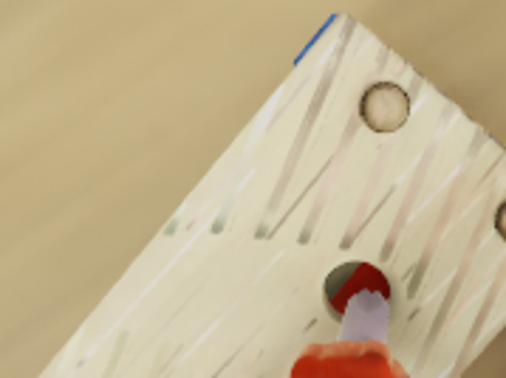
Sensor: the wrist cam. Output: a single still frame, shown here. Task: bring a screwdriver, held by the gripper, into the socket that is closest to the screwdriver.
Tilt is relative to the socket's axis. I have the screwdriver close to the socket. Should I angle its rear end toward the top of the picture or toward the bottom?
Top

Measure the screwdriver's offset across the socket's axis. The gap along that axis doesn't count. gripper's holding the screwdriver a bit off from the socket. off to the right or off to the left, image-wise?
to the right

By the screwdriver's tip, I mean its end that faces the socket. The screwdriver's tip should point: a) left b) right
a

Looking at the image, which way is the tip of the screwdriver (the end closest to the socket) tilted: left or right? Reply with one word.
right
